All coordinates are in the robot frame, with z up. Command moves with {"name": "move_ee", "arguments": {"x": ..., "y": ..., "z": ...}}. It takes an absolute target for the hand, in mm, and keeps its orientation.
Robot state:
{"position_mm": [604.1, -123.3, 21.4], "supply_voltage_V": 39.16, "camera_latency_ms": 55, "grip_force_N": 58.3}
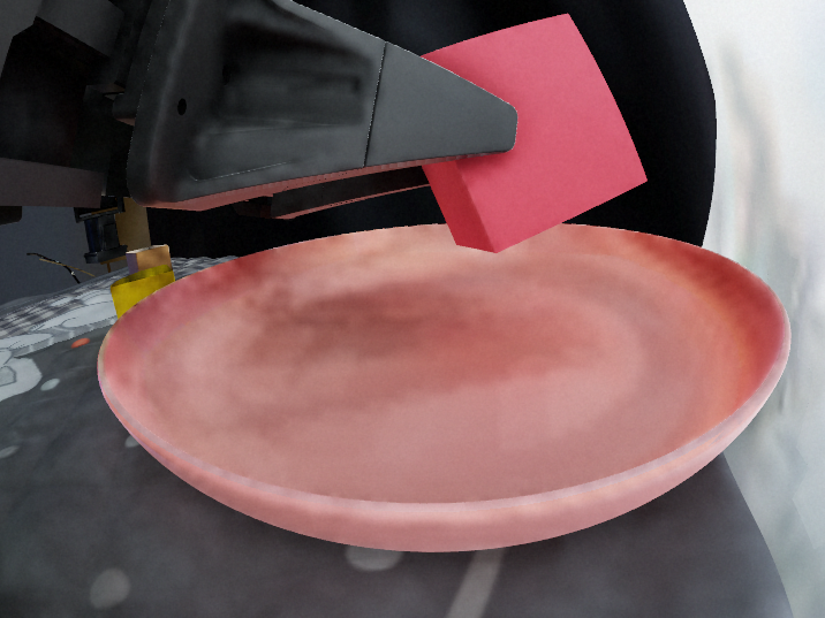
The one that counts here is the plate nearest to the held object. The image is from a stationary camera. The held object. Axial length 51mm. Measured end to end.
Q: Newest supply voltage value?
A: 39.16 V
